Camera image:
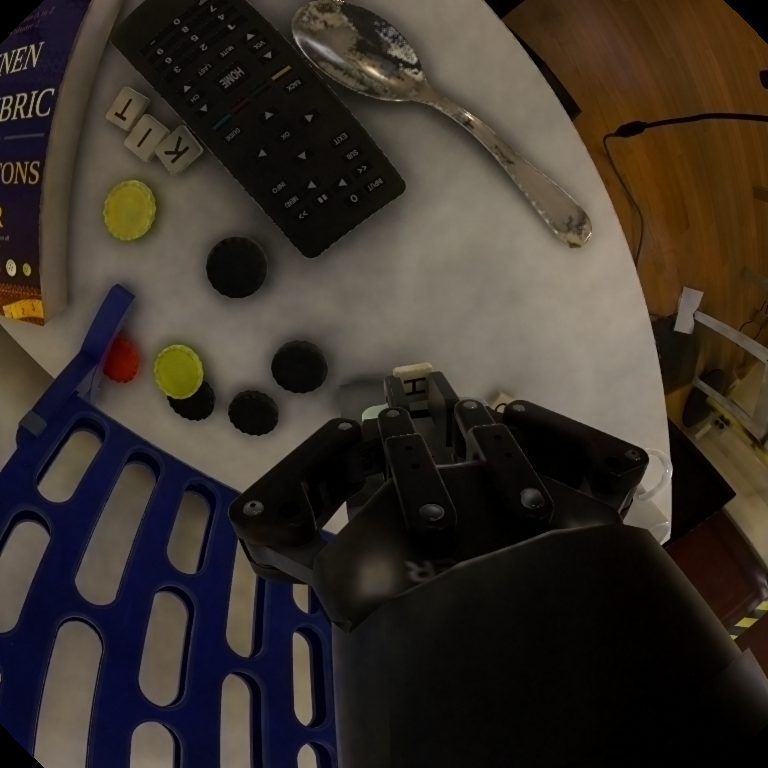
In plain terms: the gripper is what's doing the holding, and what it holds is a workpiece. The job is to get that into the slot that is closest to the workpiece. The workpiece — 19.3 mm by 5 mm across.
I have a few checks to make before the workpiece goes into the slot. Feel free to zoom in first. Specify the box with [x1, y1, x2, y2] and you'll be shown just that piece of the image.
[360, 340, 460, 440]
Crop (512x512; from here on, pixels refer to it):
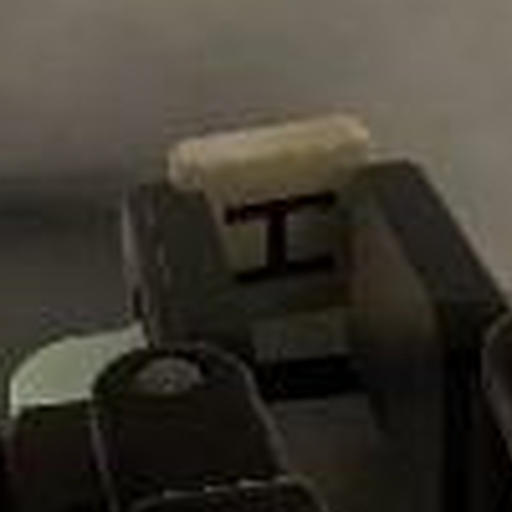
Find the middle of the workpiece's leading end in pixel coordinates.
[270, 311]
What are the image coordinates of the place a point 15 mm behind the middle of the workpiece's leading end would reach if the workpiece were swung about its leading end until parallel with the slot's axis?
[275, 182]
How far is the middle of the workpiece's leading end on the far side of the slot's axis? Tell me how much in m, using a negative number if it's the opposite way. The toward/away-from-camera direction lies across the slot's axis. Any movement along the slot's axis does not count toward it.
-0.0017
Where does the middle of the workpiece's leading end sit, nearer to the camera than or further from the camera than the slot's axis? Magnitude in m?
nearer, 0.0017 m
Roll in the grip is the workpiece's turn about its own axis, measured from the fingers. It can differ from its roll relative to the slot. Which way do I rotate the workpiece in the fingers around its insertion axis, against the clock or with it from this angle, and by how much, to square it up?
With the clock, 10°
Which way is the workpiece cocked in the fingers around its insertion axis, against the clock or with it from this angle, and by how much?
Against the clock, 10°
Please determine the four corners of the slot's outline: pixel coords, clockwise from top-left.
[170, 372], [364, 353], [379, 390], [179, 410]
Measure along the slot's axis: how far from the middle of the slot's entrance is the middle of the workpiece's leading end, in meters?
0.0101 m
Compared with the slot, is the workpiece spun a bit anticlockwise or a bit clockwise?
anticlockwise
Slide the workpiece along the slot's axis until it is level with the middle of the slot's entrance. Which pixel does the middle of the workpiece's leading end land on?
[267, 391]
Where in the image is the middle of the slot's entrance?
[274, 381]
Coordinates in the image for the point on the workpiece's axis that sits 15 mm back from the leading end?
[272, 177]
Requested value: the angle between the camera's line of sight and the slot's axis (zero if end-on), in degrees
52°
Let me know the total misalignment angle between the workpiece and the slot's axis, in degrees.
4°
